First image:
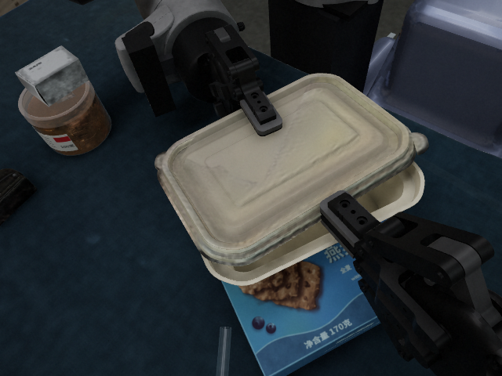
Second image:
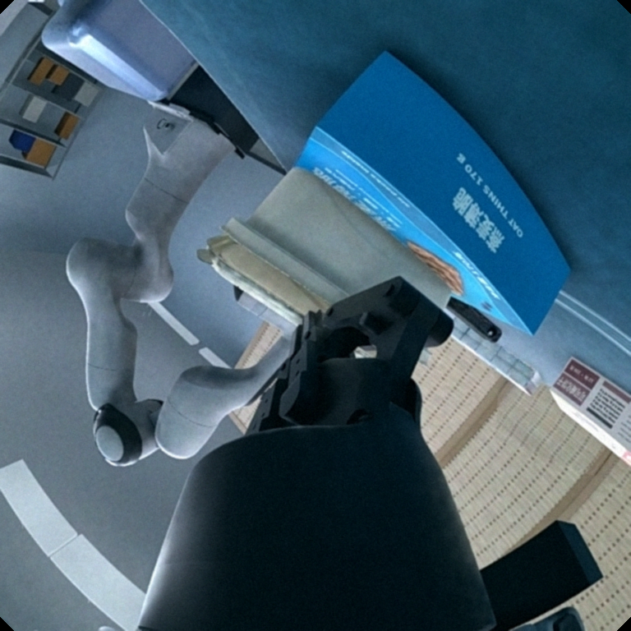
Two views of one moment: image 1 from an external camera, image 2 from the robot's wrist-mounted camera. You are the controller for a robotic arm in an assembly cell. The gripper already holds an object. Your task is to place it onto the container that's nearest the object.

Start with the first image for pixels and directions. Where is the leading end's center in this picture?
(282,156)

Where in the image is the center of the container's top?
(294,177)

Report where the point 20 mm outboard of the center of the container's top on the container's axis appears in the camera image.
(294,163)

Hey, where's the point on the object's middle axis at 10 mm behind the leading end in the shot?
(281,148)

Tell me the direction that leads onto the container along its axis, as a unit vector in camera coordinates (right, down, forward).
[0.08, 0.53, 0.84]

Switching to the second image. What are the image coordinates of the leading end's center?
(316,295)

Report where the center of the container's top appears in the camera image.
(325,290)

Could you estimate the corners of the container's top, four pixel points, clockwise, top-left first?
(212,227), (234,223), (379,322), (440,379)

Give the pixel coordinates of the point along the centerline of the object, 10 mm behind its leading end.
(309,304)

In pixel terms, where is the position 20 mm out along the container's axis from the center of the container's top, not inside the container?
(310,311)

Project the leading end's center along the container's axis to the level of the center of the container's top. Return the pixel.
(322,286)

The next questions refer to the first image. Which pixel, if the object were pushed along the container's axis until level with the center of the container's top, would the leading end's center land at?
(282,163)

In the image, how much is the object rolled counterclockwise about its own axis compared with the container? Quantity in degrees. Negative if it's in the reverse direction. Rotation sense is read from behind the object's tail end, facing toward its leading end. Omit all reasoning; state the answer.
+6

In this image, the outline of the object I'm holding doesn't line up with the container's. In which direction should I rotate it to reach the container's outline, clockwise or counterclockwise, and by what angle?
Clockwise, 6°.

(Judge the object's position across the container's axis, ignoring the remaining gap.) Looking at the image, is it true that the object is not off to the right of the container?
Yes

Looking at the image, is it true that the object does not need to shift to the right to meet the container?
No

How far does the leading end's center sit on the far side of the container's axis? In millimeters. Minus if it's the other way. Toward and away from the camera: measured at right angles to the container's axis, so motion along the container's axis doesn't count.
+14.5

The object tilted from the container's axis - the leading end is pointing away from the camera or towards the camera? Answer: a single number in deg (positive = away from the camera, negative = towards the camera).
-5

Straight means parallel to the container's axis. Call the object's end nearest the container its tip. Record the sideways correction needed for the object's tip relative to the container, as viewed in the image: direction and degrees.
Left, 3°

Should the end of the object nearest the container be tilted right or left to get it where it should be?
left
